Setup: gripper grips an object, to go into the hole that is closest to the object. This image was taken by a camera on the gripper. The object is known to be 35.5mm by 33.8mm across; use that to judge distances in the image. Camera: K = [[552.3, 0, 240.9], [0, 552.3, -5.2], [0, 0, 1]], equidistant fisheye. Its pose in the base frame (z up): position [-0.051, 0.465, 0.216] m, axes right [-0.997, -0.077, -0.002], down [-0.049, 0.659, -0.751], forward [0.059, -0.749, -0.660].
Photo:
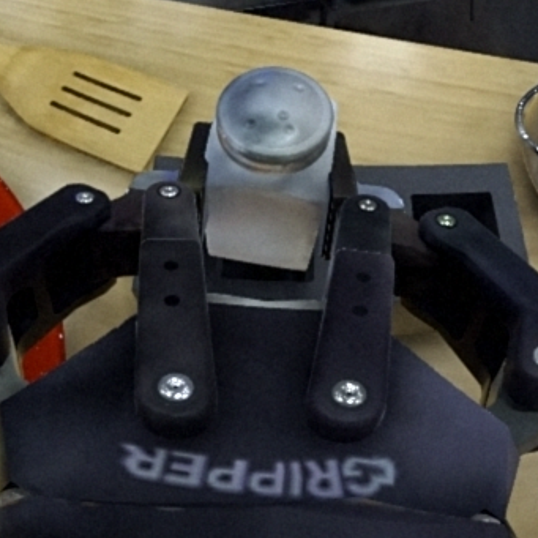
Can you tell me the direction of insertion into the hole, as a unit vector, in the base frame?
[0.00, 0.00, -1.00]
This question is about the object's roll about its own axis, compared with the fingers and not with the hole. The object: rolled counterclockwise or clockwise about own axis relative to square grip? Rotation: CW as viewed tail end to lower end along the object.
Clockwise
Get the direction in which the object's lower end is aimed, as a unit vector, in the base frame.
[0.00, -0.01, -1.00]
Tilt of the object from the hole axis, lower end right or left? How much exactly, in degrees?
0 degrees
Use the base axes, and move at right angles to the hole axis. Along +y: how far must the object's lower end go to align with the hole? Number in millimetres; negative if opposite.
3
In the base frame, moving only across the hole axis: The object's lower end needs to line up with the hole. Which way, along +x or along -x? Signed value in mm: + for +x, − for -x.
-1
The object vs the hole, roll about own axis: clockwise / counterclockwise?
Clockwise
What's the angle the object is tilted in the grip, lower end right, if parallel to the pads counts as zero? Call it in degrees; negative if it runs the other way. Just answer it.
1
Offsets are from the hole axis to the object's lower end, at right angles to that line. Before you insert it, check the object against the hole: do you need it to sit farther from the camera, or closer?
Closer
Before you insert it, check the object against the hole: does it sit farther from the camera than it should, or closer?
Farther
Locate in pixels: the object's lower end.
(265, 219)
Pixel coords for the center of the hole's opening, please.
(266, 234)
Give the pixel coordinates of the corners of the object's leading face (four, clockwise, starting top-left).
(229, 169), (318, 183), (306, 272), (207, 255)
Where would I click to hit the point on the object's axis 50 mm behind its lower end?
(272, 144)
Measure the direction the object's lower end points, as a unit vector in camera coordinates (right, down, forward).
[0.00, 0.75, 0.66]
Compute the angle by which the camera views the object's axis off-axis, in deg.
25 degrees
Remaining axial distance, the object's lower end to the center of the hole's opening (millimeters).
8 mm
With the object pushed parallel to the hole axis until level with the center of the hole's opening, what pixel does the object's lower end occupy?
(264, 228)
